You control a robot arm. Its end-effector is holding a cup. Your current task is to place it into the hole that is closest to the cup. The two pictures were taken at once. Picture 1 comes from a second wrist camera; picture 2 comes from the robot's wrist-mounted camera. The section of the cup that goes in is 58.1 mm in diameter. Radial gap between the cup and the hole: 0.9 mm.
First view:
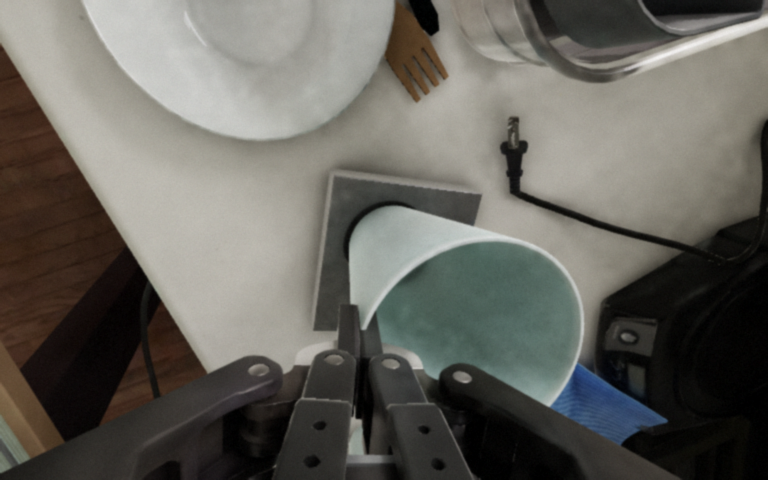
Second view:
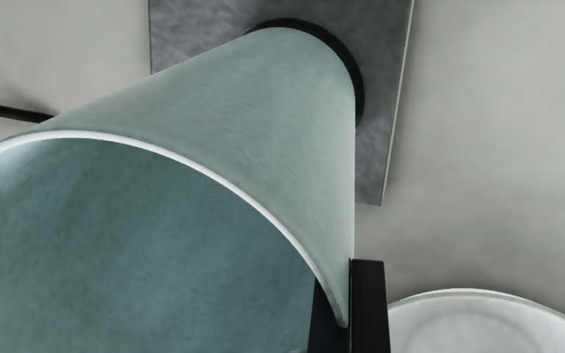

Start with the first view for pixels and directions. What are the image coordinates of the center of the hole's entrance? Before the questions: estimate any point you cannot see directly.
[387, 244]

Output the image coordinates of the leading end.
[390, 246]

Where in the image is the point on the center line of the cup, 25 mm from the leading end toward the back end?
[400, 259]

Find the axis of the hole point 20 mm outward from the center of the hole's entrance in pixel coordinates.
[395, 256]

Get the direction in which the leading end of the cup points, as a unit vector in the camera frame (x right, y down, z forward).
[-0.22, -0.29, 0.93]

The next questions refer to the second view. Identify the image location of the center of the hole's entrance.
[288, 95]

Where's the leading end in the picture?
[283, 97]

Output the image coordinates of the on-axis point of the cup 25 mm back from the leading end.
[267, 123]

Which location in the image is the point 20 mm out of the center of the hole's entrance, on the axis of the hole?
[274, 111]

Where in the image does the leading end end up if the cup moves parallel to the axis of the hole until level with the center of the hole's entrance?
[286, 95]

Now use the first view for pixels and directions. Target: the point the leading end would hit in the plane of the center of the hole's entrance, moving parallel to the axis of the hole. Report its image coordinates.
[389, 244]

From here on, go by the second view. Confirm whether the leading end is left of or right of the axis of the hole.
Left

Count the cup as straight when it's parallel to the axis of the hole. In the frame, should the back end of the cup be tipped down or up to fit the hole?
up

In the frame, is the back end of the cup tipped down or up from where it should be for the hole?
down

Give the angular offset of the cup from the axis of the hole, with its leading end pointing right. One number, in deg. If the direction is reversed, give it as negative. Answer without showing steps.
-1.1

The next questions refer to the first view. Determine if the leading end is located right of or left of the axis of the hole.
Right

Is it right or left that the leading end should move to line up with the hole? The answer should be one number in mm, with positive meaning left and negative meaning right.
0.9

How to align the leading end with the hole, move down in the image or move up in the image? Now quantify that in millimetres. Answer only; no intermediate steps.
0.3 mm up

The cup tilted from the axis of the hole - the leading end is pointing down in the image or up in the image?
Down

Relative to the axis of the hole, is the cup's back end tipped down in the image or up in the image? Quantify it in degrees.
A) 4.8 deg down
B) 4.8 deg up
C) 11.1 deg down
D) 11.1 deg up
B
